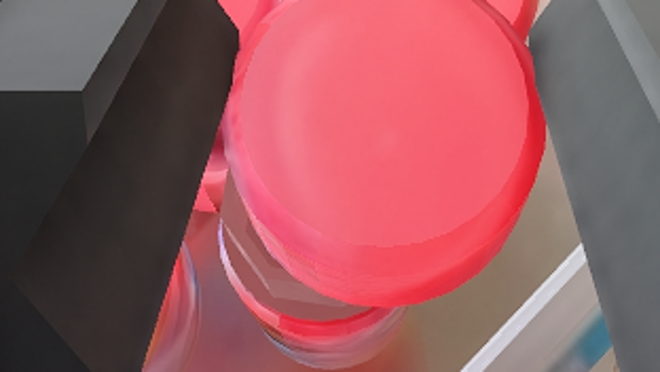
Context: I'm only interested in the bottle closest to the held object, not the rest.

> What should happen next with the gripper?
Tilt the held object's top 3° toward the bottom of the picture, pivoting on its bottom. Move the held object 7.4 mm to the left and 2.2 mm toward the top of the picture. Then guide it straight on.
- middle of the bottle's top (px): (317, 192)
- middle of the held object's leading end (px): (383, 166)
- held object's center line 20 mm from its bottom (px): (384, 103)
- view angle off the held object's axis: 16°
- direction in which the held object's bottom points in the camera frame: [0.02, 0.24, 0.97]
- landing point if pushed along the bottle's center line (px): (379, 210)
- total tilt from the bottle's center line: 3°
